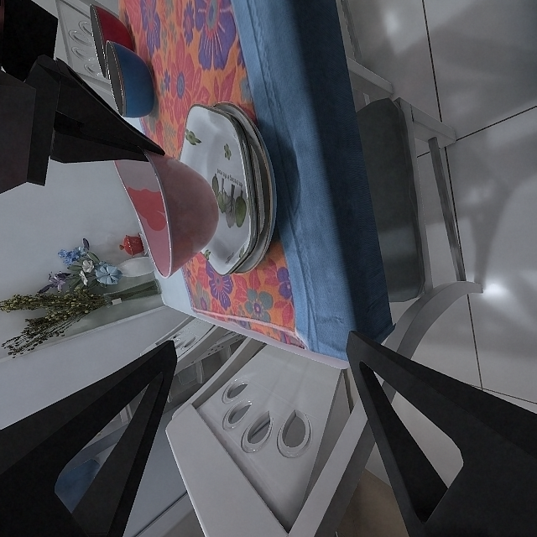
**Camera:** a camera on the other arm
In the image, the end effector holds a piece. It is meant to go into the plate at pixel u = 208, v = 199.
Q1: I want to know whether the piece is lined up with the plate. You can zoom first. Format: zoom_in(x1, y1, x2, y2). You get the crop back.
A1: zoom_in(40, 50, 320, 330)
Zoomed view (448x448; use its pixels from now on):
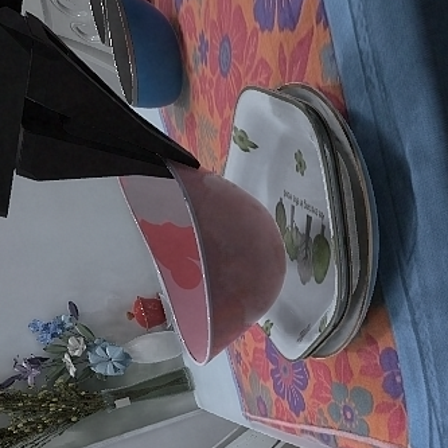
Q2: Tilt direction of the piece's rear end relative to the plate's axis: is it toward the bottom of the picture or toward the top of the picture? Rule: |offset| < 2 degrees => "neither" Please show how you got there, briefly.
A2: Leading end at (265, 253)
50 mm back along its center line: (199, 259)
If it were straight, that would be at (199, 258)
The difference has a component of 0.3 px toward the bottom of the picture
At about 1.48 px/mm, that's 0.3 / 1.48 = 0.2 mm
Its rear end leans asin(0.2 / 50) = 0° that way
Answer: neither
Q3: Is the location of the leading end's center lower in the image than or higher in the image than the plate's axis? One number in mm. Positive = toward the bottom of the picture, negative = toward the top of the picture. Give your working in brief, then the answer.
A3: Leading end at (265, 253), plate at (268, 238)
Gap along the axis ≈ 3.6 mm
Pushed straight in, it lands at (270, 253)
Its miss has a component of 14.8 px toward the bottom of the picture
Scale that way ≈ 1.32 px/mm
Offset = 14.8 / 1.32 = 11.2 mm
Answer: 11.2
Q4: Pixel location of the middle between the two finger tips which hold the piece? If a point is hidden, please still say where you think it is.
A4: (195, 168)
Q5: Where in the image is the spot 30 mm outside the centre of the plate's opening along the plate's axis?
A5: (230, 240)
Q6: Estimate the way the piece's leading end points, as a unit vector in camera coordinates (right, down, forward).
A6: [0.77, -0.25, 0.59]
